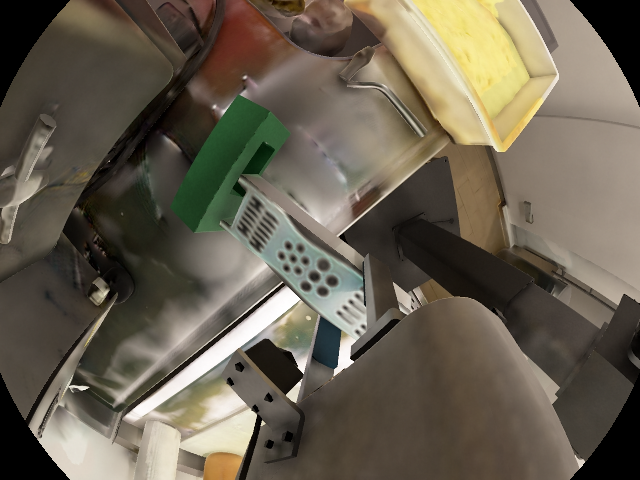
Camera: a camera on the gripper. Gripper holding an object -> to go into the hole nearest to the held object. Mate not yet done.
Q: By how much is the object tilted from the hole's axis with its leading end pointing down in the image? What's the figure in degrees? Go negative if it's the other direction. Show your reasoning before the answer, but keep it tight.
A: Leading end at [237, 199]
50 mm back along its center line: [276, 233]
If it were straight, that would be at [277, 232]
The difference has a component of 1.2 px down in the image
At about 1.19 px/mm, that's 1.2 / 1.19 = 1.0 mm
Its back end leans asin(1.0 / 50) = 1° that way, so its leading end points up in the image
=> -1

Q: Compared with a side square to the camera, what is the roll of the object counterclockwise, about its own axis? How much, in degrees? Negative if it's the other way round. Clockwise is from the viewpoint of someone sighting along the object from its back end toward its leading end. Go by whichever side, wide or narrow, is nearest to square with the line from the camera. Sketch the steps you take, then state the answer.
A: Across its leading end, its midline runs from [226, 223] to [249, 173]
Square to the camera, that would run from [217, 223] to [257, 176]
So it's rolled about 30° counterclockwise
=> +30

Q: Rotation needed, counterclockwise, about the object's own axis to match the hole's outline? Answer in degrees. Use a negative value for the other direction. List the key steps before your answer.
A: Across its leading end, its midline runs from [226, 223] to [249, 173]
Matched to the hole, that would run from [221, 224] to [253, 174]
So it's rolled about 15° counterclockwise
=> -15
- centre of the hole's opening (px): [252, 170]
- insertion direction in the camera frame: [-0.79, -0.61, 0.12]
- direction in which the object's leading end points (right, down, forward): [-0.77, -0.62, 0.13]
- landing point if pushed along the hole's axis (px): [233, 196]
